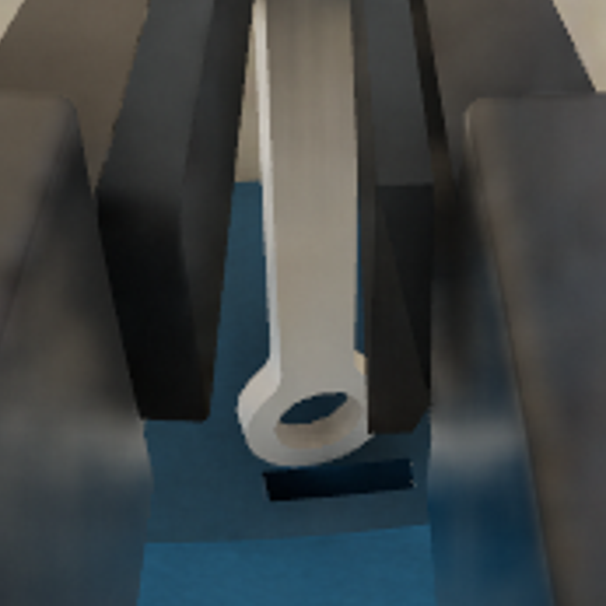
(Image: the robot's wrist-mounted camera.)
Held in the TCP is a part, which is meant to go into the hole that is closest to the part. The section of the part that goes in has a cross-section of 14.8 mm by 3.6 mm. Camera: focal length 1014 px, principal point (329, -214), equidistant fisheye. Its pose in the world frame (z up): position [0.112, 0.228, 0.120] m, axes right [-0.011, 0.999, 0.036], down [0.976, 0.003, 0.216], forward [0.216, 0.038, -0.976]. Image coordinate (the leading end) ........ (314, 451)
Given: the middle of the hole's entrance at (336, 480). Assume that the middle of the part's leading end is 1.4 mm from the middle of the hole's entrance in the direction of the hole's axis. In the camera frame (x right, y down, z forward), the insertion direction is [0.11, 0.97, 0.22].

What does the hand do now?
Tilt the part's rear end 5° left and 4° to the far side, pivoting on its leading end. Turn it 15° clockwise, as seen from its rear end. Move the part 1.7 mm right and 3.6 mm to the near side. Then guide it straight in.

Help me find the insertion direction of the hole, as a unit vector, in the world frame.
[0.99, 0.12, 0.00]

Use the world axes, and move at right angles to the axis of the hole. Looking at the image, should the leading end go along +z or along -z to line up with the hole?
+z

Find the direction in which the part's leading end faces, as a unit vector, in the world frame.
[1.00, 0.02, -0.05]

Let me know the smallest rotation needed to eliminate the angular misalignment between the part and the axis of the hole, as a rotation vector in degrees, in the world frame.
[0, -3, 6]
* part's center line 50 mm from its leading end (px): (304, 58)
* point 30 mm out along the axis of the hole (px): (300, 274)
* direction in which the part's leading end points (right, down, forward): [0.01, 0.96, 0.27]
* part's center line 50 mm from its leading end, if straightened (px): (242, 46)
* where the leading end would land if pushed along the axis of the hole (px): (316, 459)
